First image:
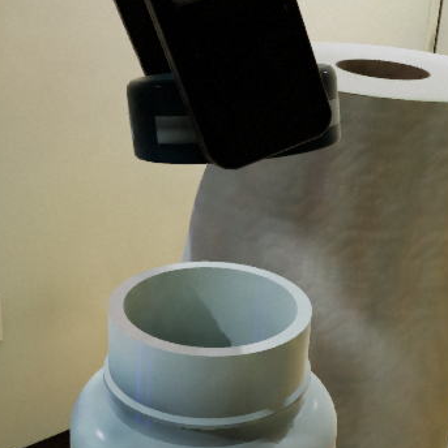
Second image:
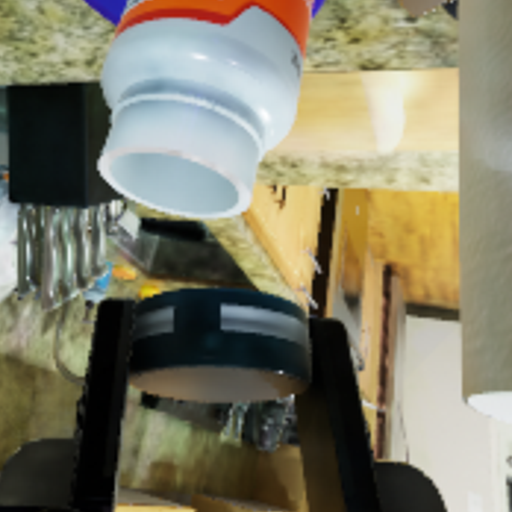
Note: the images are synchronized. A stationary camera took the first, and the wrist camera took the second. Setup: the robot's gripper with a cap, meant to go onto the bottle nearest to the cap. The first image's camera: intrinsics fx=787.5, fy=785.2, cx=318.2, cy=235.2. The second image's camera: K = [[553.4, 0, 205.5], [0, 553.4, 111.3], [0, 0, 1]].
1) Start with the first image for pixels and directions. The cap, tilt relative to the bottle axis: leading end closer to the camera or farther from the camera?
Closer
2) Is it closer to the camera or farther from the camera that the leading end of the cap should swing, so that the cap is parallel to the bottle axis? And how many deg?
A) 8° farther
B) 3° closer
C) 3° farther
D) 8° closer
A
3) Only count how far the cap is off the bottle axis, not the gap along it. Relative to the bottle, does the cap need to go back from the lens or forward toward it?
Forward toward the lens, 18.0 mm.
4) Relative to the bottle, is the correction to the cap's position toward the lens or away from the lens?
Toward the lens
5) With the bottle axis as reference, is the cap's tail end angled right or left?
Left
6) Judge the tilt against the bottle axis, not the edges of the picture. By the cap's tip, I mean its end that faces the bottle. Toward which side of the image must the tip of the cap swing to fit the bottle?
Left
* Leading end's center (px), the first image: x=238, y=146
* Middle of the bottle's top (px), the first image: x=211, y=303
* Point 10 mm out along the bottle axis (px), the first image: x=214, y=252
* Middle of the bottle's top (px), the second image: x=174, y=186
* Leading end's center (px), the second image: x=218, y=316
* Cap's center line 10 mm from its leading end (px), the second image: x=217, y=365
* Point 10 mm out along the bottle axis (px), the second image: x=163, y=226
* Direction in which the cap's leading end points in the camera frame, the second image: [0.03, -0.80, 0.60]
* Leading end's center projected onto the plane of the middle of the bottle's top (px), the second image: x=238, y=214
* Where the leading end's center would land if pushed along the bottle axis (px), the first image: x=232, y=262
